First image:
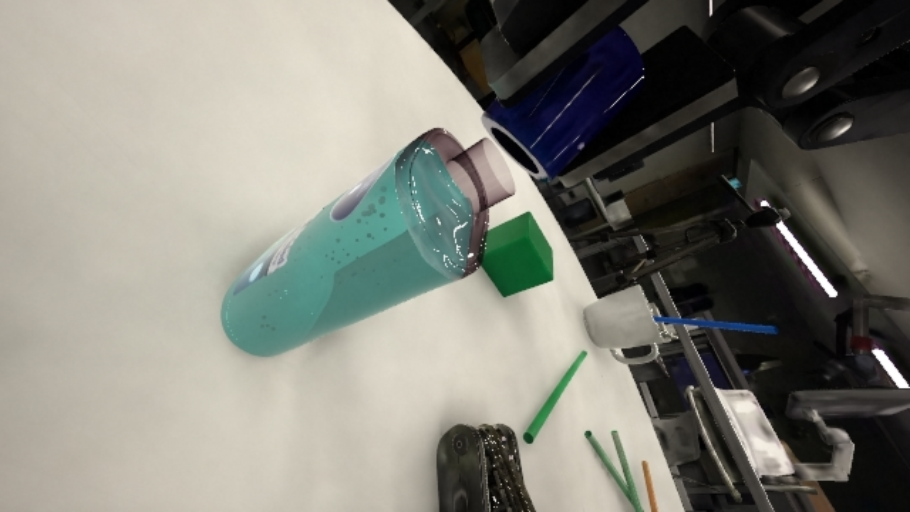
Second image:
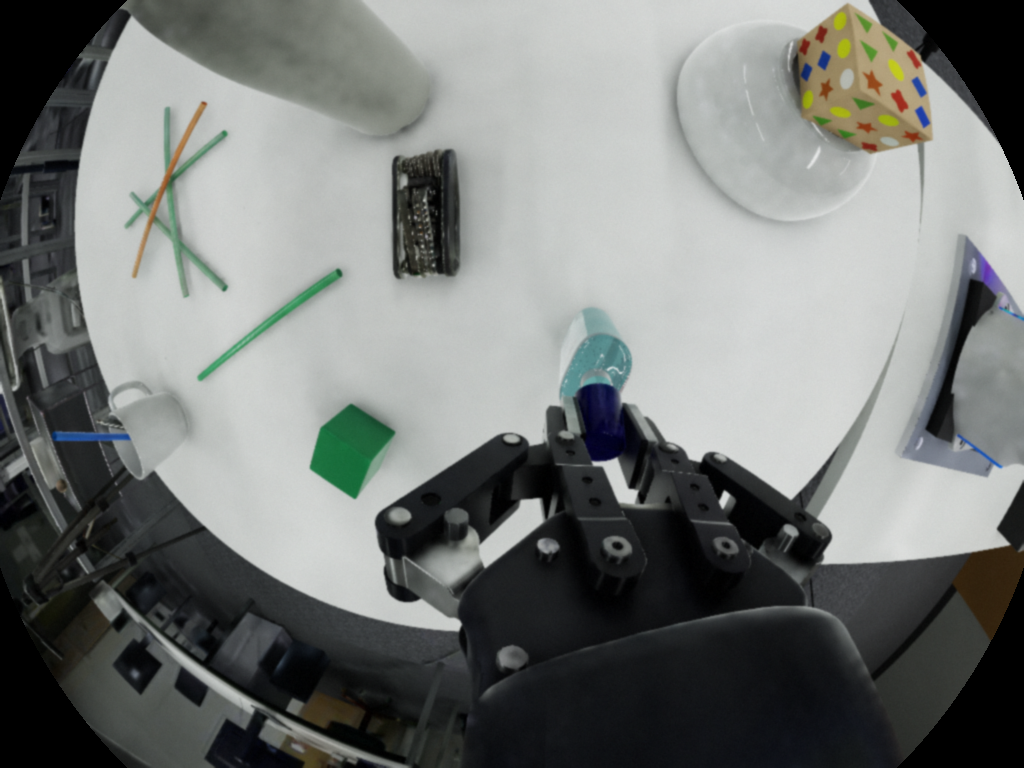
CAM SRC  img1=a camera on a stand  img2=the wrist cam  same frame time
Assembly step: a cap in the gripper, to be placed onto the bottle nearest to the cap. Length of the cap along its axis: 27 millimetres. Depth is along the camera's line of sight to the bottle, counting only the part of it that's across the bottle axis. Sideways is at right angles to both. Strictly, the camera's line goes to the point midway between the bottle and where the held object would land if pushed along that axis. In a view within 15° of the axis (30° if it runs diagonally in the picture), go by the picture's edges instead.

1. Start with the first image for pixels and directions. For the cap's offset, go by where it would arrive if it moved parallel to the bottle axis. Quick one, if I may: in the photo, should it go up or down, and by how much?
Down, 1.4 mm
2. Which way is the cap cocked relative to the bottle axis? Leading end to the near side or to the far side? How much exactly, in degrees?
Near side, 22°
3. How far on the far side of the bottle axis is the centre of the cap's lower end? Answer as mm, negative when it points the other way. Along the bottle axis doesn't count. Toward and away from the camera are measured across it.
1.4
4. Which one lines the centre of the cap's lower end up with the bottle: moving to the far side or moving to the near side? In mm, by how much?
Near side, 1.4 mm
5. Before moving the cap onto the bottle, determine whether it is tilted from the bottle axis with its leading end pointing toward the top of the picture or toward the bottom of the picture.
Down
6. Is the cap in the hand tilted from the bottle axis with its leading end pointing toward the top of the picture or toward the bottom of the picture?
Down
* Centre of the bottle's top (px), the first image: (464,187)
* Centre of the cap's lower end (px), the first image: (514,151)
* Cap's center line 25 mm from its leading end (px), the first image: (594,63)
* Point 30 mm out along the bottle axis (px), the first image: (581,119)
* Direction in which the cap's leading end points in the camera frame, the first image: [-0.67, 0.72, 0.17]
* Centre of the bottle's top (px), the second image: (595,383)
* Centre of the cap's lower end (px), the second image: (597,398)
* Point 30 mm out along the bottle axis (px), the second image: (600,408)
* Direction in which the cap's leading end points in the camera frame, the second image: [0.12, -0.75, 0.65]
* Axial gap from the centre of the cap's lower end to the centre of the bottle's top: 14.8 mm
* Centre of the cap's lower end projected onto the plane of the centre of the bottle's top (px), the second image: (595,387)
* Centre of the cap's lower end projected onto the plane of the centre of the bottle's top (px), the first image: (463,181)
